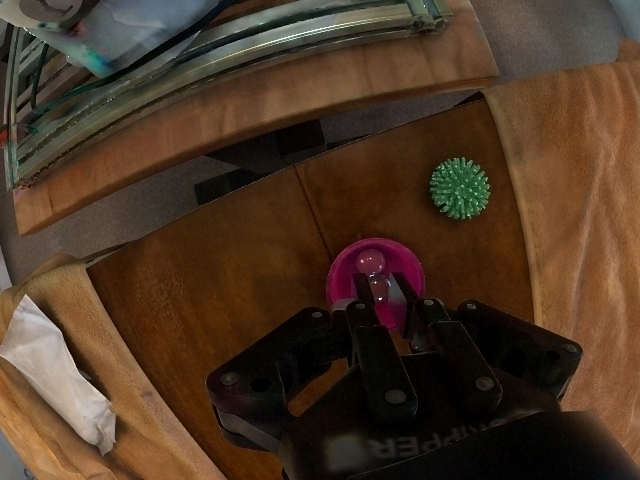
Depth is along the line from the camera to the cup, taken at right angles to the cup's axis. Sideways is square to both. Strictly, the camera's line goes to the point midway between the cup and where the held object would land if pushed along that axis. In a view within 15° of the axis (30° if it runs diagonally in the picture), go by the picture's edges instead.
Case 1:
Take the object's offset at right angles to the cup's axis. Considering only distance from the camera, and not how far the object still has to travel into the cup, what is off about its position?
It is too close to the camera
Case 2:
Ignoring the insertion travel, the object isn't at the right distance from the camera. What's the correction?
Move it farther from the camera.
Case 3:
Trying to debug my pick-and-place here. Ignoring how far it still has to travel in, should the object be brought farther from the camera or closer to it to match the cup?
Farther
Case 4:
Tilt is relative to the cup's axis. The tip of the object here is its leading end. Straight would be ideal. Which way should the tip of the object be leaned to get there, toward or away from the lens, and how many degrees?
Away from the lens, 12°
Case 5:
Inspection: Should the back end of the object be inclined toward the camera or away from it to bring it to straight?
The back end should be inclined 12° toward the camera.
